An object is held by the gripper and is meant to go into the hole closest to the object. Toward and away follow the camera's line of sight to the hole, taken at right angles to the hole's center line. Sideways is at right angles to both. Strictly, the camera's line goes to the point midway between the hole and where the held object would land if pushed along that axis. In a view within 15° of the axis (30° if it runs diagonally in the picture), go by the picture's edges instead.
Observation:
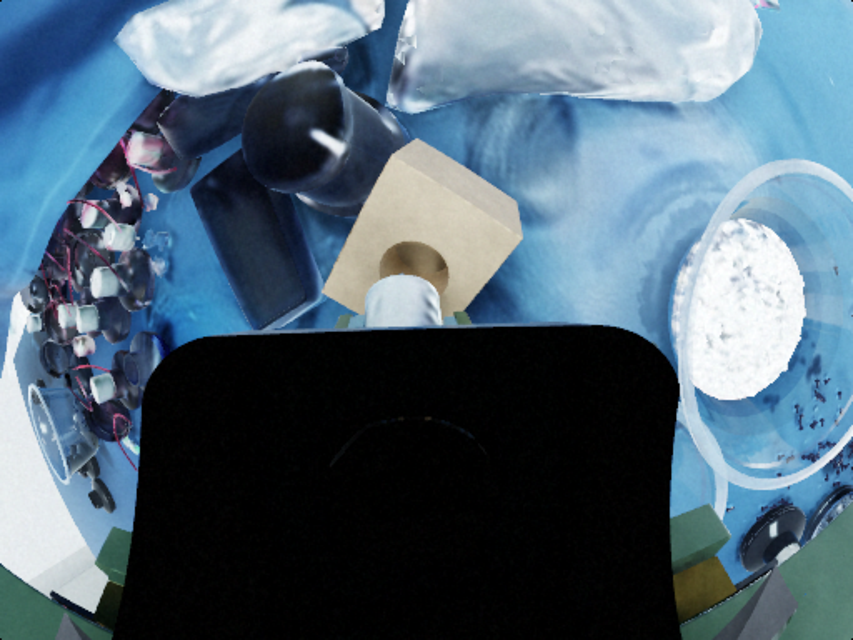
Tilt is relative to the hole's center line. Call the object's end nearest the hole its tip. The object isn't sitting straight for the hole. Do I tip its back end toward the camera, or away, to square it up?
Toward
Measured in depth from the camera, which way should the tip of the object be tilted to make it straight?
Away from the camera
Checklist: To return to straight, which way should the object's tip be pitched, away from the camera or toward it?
The tip should be pitched 6° away from the camera.
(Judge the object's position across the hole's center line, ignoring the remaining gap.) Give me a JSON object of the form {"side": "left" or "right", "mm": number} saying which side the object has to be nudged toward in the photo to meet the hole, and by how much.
{"side": "right", "mm": 3.8}
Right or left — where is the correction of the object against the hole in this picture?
Right
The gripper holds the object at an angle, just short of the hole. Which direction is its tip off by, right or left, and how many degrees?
Left, 17 degrees
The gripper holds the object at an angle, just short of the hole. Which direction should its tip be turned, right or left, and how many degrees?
Right, 17 degrees
